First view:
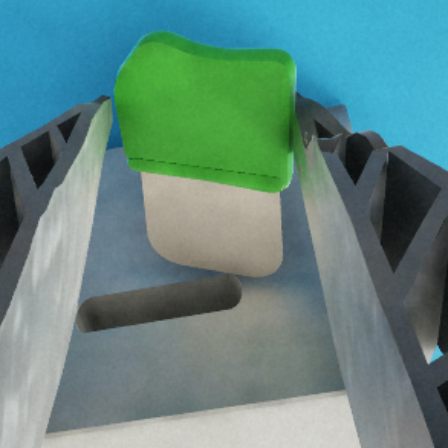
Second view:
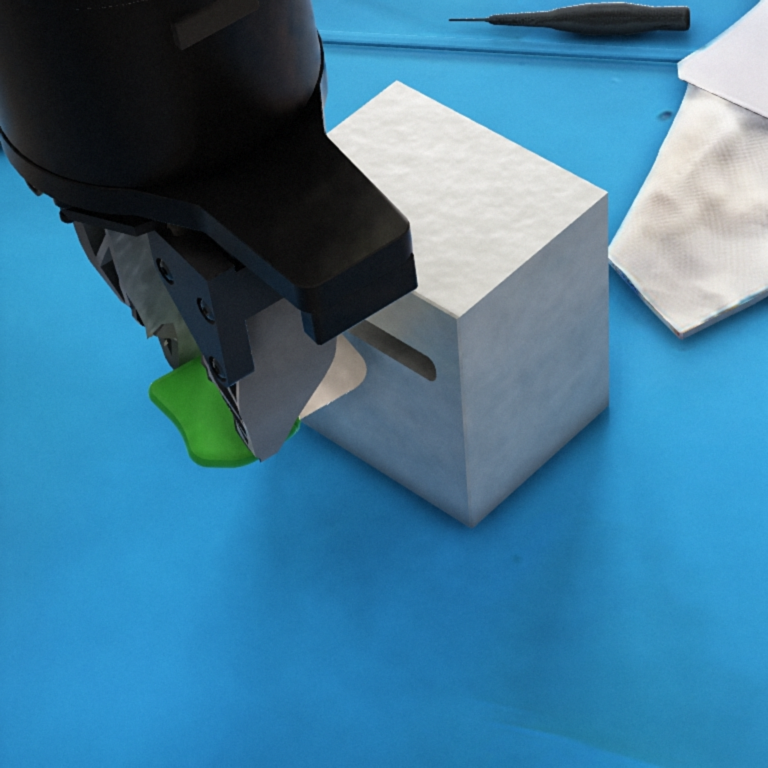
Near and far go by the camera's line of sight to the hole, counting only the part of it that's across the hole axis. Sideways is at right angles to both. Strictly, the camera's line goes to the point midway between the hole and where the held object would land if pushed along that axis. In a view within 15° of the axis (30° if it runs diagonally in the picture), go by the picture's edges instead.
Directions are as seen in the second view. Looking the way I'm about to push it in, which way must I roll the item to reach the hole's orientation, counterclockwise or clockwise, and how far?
Counterclockwise, 16°.

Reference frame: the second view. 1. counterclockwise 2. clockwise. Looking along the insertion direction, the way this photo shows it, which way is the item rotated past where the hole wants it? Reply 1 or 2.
2

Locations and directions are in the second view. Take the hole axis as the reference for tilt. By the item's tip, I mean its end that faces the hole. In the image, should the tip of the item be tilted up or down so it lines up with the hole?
up

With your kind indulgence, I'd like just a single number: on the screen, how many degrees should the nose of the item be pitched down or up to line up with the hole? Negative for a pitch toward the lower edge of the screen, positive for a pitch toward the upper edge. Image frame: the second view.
+8°

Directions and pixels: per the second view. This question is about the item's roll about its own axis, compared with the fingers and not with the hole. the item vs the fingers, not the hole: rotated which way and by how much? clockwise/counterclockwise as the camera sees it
clockwise, 16°

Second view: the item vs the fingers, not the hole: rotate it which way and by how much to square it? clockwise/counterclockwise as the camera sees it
counterclockwise, 16°

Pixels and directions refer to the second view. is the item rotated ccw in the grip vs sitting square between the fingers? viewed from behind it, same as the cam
no

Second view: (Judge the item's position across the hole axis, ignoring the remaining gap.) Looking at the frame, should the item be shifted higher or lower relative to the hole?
Lower

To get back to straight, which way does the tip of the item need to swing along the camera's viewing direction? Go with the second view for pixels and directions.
Away from the camera

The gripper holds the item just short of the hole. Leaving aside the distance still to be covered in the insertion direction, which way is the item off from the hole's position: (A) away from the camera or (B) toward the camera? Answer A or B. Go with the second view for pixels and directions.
A

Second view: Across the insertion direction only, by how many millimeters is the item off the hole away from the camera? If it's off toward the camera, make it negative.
+9 mm
